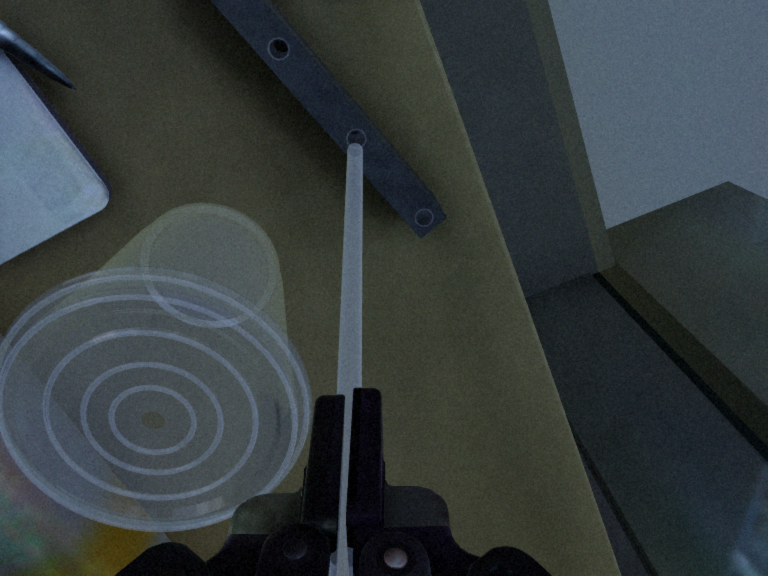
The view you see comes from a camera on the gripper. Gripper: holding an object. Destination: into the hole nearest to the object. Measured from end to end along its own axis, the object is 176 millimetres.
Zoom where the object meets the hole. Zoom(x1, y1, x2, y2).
zoom(300, 110, 400, 210)
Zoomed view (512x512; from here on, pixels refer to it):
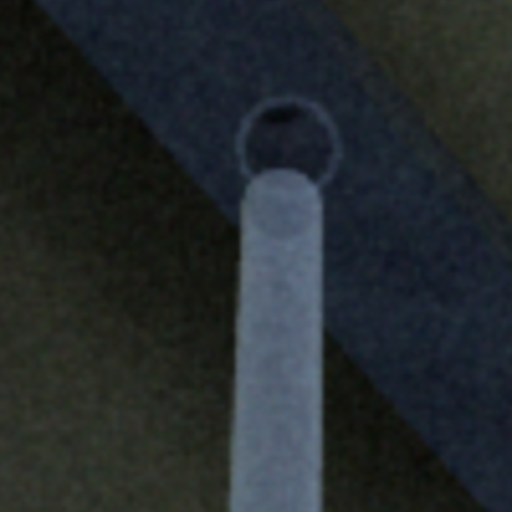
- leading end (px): [282, 204]
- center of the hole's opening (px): [288, 148]
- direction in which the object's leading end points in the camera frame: [-0.02, -0.64, 0.77]
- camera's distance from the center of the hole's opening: 25.6 cm

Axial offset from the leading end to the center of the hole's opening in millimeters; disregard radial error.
Hard to tell from nearly end-on: about 0 to 11 mm. A look from the side would help.
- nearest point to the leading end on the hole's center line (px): [290, 155]
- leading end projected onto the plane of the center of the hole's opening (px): [280, 197]
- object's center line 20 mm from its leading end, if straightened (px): [296, 271]

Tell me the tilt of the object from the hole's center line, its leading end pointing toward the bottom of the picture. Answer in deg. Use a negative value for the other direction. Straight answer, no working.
-14

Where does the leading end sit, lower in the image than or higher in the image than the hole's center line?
lower

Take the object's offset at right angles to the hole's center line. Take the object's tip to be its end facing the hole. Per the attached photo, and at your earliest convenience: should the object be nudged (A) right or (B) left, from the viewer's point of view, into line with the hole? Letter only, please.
A

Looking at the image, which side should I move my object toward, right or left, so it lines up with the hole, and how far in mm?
Right, 0.7 mm
